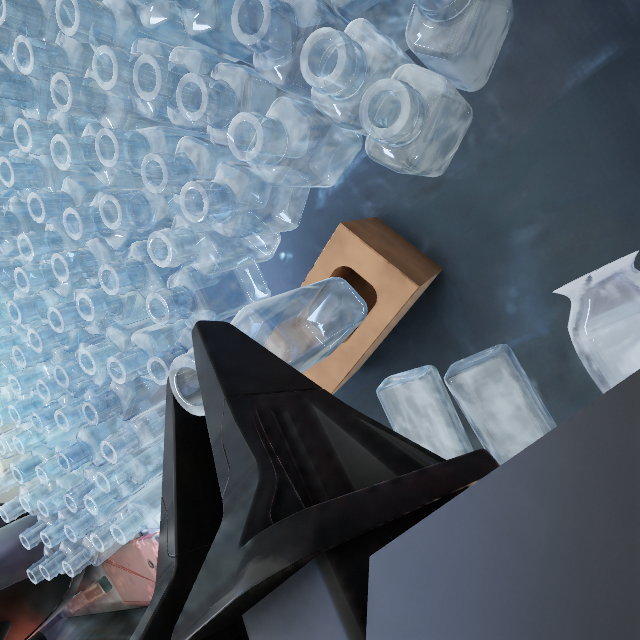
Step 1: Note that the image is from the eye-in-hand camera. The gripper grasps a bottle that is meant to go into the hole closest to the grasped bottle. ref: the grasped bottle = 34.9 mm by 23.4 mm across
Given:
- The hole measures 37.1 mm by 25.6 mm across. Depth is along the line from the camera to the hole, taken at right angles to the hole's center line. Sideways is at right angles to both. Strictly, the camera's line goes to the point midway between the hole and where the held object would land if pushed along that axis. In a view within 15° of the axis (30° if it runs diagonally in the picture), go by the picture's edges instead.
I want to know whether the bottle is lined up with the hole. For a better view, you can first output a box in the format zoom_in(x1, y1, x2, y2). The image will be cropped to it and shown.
zoom_in(170, 170, 490, 490)
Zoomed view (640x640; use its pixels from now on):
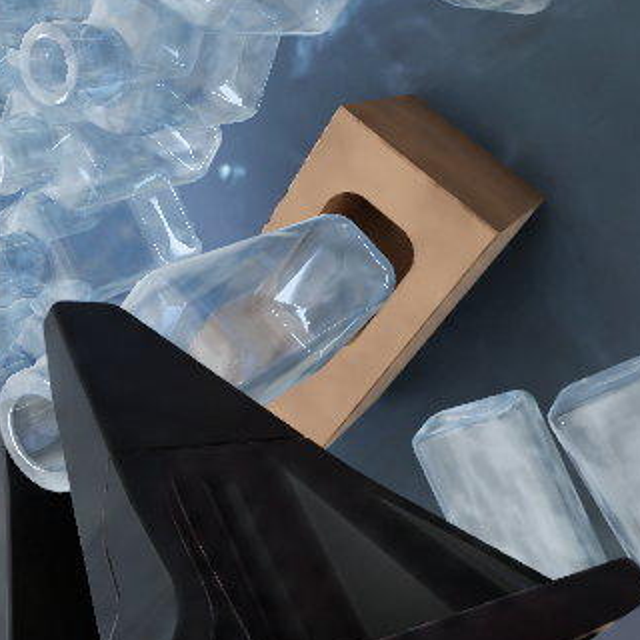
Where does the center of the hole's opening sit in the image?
(341, 272)
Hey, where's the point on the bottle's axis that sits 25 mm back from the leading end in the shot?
(264, 322)
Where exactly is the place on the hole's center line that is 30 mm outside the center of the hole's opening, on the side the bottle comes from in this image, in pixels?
(281, 307)
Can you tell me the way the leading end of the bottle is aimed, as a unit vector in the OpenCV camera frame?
[0.51, -0.25, 0.83]
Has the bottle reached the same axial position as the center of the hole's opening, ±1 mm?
no
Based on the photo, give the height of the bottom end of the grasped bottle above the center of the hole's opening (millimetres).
18.3
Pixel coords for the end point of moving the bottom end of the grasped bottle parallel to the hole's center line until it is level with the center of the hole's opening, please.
(359, 271)
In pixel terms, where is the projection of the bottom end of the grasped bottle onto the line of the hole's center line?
(307, 292)
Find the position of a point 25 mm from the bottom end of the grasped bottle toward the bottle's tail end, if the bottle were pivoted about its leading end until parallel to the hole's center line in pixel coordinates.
(269, 325)
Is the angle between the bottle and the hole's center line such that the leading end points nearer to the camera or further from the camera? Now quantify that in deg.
1 deg nearer
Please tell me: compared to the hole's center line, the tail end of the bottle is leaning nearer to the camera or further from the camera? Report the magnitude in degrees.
1 deg further
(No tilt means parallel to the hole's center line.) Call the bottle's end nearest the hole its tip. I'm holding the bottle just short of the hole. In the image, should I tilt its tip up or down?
Up
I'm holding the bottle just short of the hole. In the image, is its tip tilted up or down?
Down
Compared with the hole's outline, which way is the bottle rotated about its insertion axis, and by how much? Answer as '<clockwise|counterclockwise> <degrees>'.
clockwise 6
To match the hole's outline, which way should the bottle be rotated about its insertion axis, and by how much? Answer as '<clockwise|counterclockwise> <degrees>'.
counterclockwise 6
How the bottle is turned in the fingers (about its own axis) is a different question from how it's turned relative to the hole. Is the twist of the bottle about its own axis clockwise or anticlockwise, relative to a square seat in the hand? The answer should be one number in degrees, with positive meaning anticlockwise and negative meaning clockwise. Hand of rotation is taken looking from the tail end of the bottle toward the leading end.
-4
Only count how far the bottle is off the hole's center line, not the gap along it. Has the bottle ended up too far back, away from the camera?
No
